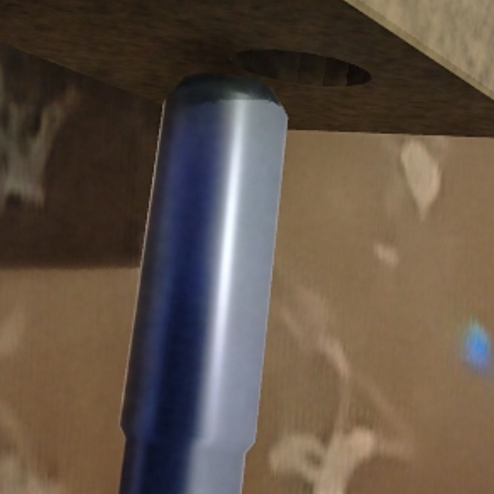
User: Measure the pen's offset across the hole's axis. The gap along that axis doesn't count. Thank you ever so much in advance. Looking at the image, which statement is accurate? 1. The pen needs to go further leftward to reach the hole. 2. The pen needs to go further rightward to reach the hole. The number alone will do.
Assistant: 2
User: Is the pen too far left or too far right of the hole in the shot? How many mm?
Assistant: Left, 7.0 mm
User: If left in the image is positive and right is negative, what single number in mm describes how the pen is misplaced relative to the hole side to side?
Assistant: +7.0 mm
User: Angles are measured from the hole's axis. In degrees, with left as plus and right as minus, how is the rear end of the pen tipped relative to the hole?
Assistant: -2°
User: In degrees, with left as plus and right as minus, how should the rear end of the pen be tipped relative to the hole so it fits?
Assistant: +2°
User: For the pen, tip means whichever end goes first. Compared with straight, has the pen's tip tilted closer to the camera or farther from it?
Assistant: Farther from the camera.
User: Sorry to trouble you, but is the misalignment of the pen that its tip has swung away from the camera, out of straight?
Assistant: Yes
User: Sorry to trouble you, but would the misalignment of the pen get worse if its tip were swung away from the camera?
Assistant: Yes
